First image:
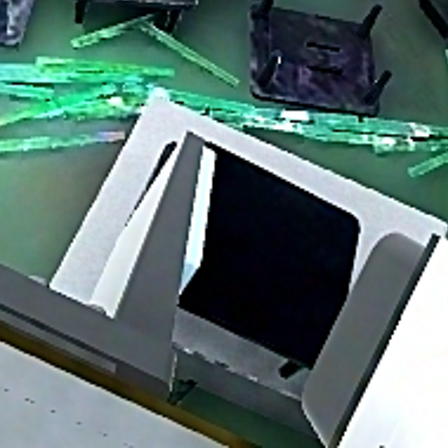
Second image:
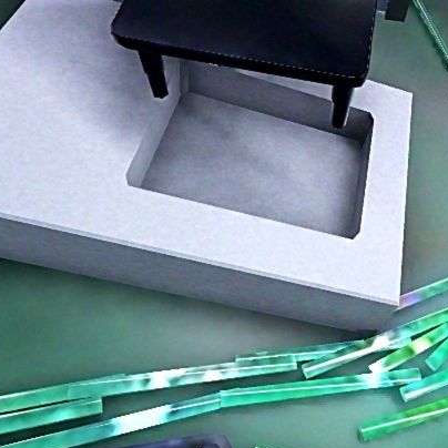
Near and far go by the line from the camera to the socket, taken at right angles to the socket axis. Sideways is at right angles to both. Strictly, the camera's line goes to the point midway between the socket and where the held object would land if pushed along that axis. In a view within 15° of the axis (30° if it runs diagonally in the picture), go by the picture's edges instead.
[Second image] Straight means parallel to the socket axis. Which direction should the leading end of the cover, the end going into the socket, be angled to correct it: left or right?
left
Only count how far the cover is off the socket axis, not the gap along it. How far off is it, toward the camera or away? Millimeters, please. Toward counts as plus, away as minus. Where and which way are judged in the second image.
-16.1 mm
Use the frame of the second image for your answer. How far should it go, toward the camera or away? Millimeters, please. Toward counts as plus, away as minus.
+16.1 mm
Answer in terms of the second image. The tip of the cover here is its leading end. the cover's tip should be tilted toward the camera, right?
yes
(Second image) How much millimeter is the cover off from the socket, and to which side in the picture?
3.2 mm to the left
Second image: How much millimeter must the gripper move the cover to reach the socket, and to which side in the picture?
3.2 mm to the right
